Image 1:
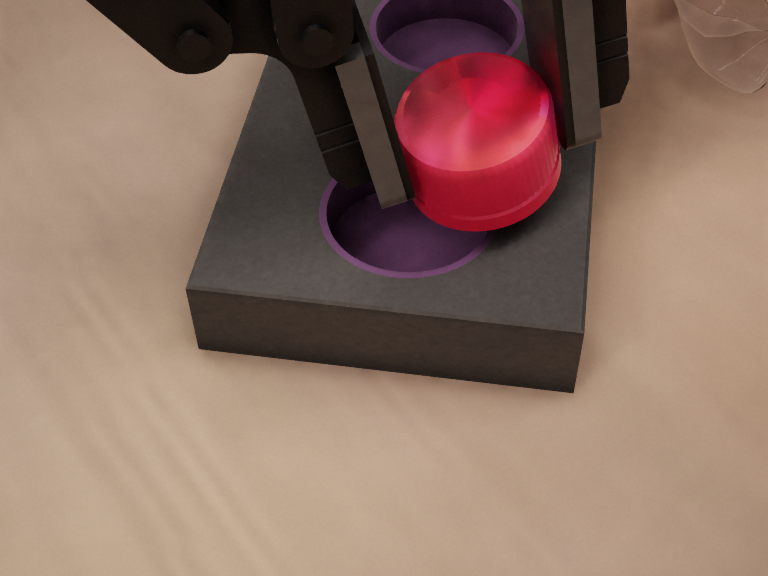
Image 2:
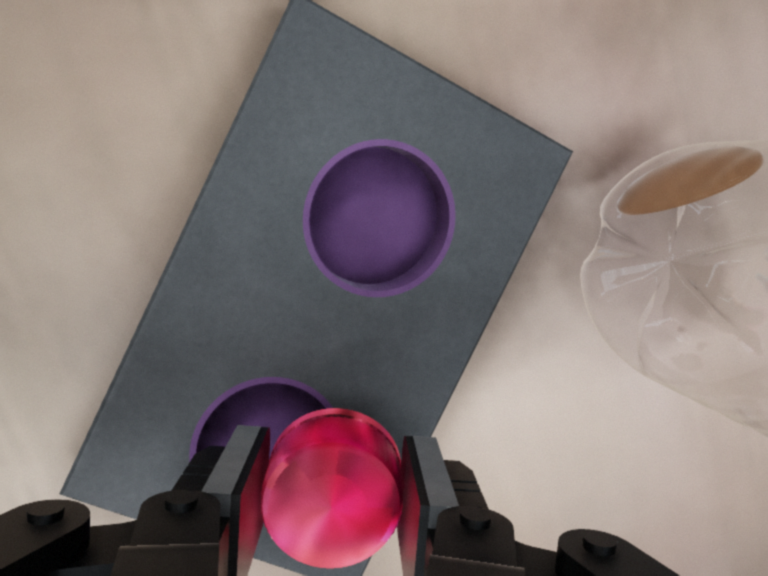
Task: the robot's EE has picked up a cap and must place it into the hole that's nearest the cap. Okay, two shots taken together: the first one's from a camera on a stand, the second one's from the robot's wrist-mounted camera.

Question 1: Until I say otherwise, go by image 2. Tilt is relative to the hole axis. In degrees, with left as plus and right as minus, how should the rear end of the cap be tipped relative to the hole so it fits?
-12°
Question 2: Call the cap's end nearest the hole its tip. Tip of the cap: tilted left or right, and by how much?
Right by 12°
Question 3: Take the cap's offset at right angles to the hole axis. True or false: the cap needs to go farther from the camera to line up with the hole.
False
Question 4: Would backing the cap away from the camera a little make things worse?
Yes
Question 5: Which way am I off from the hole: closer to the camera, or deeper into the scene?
Deeper into the scene.
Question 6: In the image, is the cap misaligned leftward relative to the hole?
No
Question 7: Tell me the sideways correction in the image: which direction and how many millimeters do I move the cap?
Left, 13.5 mm
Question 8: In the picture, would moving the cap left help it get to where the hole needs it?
Yes
